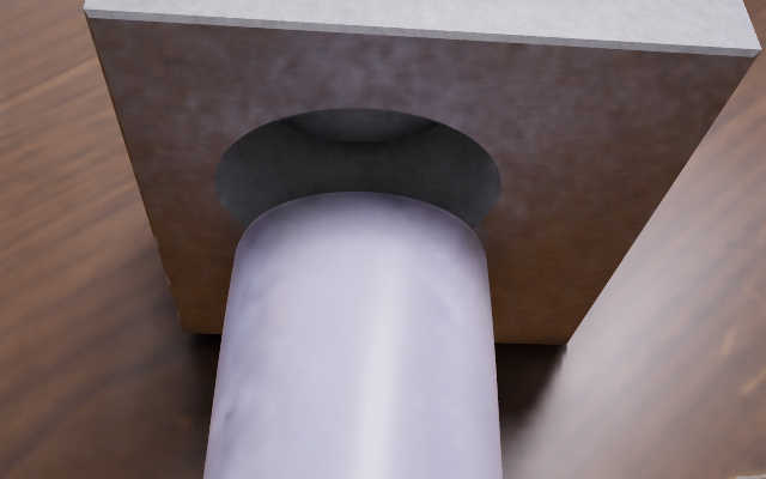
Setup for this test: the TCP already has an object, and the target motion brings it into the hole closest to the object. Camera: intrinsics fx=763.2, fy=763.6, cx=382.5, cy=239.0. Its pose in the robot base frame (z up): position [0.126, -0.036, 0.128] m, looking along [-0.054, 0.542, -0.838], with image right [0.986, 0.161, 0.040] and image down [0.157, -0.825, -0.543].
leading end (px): (361, 254)
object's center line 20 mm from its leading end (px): (357, 384)
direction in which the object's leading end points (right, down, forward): [0.01, -0.81, 0.59]
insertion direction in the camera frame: [-0.01, -0.84, 0.54]
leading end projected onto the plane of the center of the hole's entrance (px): (361, 236)
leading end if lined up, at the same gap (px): (358, 211)
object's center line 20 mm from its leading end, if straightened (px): (360, 387)
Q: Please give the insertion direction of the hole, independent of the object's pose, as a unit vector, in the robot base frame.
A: [-0.17, 0.99, 0.00]
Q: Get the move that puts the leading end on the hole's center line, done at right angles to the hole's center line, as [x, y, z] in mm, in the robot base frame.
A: [-0.6, -0.1, 10.7]
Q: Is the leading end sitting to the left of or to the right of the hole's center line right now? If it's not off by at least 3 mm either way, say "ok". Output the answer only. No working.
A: ok
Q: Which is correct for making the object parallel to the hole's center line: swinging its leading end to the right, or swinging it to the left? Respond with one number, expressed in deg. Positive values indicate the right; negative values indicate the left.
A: -1
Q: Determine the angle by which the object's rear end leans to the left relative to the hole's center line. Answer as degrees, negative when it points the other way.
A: 1
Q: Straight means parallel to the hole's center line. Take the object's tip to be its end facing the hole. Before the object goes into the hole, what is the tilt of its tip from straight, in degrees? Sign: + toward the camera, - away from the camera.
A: -3°
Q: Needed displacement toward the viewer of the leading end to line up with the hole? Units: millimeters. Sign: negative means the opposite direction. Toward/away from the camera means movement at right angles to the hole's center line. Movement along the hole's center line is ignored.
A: 10.7
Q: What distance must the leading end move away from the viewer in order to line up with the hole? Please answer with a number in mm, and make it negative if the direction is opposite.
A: -10.7
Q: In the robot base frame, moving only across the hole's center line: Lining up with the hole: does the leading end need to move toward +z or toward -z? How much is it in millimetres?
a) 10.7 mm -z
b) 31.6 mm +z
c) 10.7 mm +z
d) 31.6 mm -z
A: c
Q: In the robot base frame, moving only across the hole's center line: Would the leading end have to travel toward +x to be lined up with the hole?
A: no
